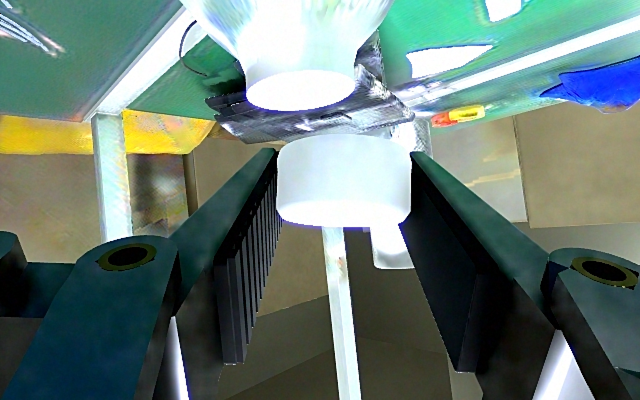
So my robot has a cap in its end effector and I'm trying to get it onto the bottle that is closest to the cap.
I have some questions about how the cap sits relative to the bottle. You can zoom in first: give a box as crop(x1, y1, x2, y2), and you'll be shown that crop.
crop(180, 0, 520, 340)
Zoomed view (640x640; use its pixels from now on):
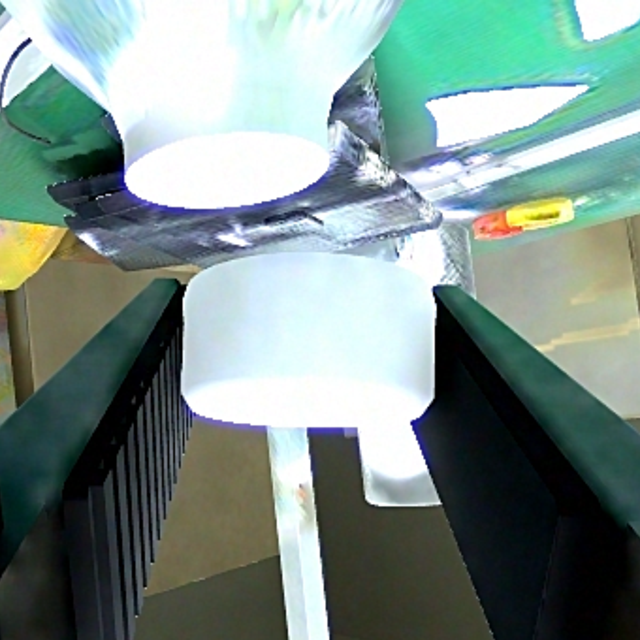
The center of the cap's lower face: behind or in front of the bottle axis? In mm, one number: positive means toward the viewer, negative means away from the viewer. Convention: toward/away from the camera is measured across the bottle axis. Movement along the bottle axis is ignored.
0.3
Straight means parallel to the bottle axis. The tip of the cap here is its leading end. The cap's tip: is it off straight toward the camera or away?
Away, by 8.3°.
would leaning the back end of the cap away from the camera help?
yes
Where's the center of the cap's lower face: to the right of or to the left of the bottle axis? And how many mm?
9.6 mm right
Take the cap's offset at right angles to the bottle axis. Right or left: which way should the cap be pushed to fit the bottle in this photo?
It should be pushed to the left.
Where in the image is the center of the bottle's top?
(228, 175)
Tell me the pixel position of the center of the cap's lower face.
(307, 297)
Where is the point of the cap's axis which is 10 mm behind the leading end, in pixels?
(306, 364)
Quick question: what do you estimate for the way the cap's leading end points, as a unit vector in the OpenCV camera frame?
[0.03, -0.98, 0.19]
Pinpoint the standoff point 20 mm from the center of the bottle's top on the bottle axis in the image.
(242, 309)
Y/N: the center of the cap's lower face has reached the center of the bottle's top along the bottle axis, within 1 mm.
No
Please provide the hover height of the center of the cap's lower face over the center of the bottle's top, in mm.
19.4
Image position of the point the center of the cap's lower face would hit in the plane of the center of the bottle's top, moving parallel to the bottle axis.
(293, 166)
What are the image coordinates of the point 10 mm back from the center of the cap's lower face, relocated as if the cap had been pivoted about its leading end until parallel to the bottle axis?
(315, 365)
